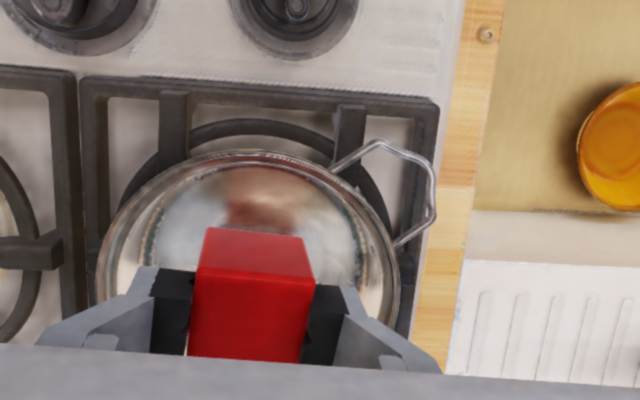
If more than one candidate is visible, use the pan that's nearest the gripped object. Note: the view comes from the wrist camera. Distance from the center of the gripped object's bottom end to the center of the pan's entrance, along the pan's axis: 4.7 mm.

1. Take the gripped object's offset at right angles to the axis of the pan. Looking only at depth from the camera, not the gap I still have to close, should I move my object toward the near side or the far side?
Toward the far side.
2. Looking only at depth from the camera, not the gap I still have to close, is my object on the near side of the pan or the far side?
It's on the near side.
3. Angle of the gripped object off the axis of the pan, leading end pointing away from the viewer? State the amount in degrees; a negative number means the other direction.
-2.8
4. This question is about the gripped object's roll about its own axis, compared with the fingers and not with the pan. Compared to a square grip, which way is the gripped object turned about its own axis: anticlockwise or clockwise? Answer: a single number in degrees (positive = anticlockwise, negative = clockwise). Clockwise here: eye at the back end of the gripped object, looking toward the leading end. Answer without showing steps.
0.4
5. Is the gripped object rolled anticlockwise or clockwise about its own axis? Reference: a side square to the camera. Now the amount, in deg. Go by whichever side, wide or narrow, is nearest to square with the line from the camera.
Clockwise, 8.6°
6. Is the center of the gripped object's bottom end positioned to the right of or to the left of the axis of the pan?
Left
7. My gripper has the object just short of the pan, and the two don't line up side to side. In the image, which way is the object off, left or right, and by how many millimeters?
Left, 2 mm
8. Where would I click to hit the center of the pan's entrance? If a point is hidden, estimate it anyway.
(251, 299)
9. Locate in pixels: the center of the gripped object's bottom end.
(249, 274)
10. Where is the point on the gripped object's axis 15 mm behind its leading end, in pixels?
(249, 299)
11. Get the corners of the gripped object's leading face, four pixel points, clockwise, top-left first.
(205, 224), (304, 236), (288, 319), (195, 311)
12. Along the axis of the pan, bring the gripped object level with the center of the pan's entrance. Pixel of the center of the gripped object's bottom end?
(250, 268)
